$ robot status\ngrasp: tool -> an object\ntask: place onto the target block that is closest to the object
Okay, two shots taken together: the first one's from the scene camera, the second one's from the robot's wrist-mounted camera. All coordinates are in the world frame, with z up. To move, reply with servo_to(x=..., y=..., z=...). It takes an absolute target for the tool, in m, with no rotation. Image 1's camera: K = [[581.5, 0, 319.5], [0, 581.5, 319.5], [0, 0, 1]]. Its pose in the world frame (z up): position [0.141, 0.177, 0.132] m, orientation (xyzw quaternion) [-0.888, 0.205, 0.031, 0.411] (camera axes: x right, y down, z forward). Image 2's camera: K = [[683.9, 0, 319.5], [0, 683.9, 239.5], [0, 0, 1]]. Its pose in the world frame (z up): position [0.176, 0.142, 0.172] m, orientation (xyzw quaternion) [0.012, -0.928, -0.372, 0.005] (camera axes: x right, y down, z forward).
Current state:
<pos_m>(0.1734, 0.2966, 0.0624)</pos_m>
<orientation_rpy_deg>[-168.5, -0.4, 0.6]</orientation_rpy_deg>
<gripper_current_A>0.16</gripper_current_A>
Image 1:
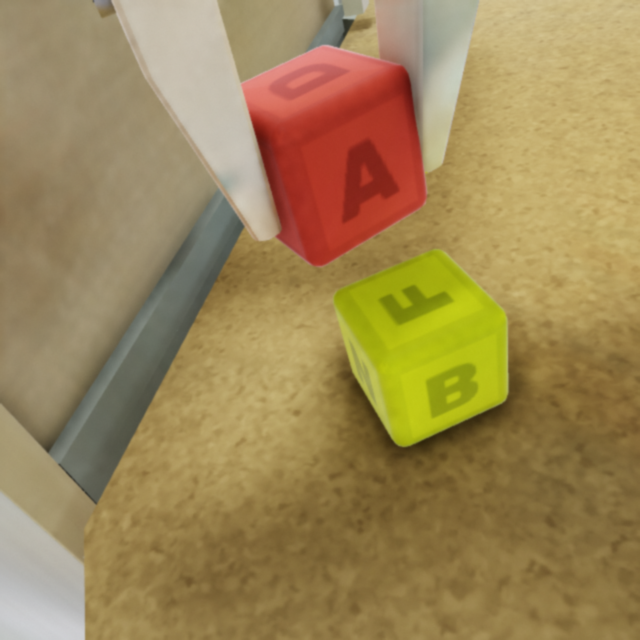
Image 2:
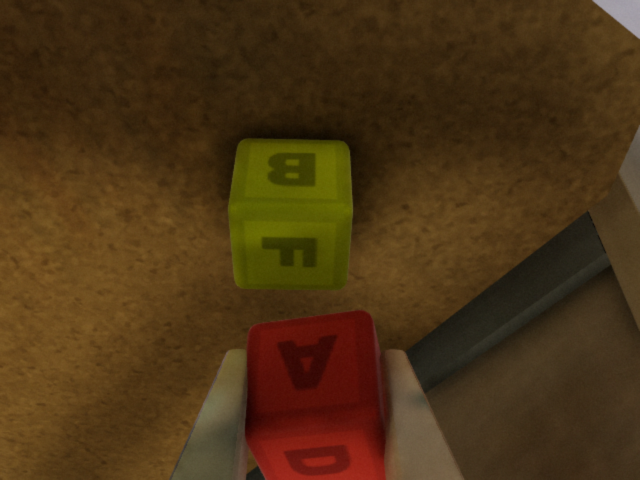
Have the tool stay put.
servo_to(x=0.1734, y=0.2966, z=0.0624)
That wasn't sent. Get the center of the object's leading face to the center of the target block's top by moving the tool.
servo_to(x=0.1823, y=0.2774, z=0.0437)
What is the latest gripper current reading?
0.16 A
